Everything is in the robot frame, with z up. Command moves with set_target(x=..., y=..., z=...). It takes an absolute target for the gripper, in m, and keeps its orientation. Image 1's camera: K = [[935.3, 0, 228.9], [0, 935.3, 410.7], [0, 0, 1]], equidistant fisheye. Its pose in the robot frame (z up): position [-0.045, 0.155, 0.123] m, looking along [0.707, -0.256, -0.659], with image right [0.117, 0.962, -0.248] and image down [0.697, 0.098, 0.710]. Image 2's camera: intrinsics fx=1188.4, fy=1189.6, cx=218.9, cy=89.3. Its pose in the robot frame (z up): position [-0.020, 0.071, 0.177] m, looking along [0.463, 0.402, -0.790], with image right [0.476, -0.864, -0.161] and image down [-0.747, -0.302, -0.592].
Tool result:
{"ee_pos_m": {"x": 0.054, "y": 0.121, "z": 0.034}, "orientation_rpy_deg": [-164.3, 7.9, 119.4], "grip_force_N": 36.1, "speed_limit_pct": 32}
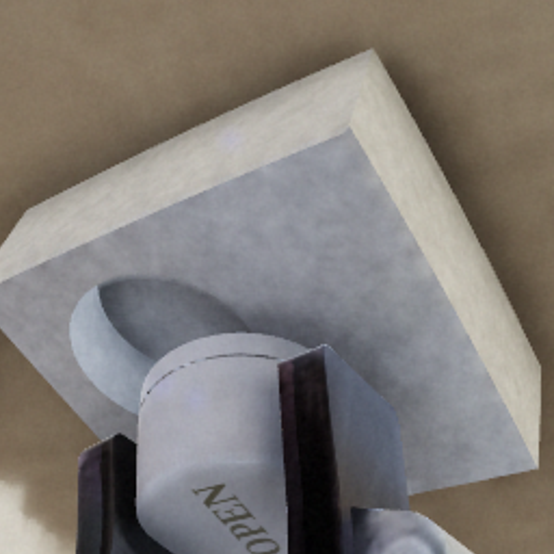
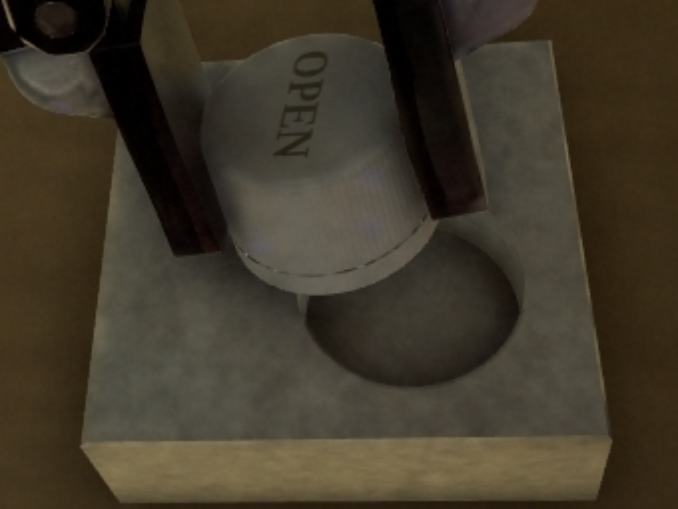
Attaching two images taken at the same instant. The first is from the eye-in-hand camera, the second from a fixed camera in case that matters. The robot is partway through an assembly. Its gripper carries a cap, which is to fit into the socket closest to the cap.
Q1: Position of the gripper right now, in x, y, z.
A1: {"x": 0.054, "y": 0.121, "z": 0.034}
